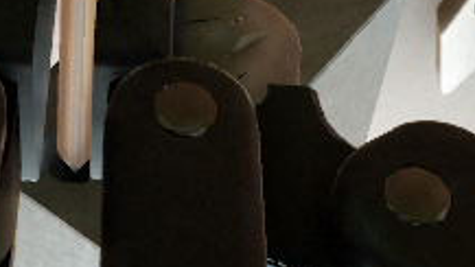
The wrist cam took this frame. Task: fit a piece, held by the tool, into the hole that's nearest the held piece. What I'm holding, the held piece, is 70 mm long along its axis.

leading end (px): [74, 172]
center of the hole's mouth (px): [75, 154]
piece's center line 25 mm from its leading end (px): [79, 29]
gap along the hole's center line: 1 mm
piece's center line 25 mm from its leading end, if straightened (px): [77, 44]
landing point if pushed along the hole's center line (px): [74, 175]
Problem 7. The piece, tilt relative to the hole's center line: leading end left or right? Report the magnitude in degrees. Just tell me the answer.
0 degrees
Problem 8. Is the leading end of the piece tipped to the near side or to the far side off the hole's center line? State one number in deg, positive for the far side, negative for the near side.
-6
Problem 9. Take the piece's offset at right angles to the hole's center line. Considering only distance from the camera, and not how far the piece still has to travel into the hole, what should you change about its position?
Move it farther from the camera
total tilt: 6 degrees
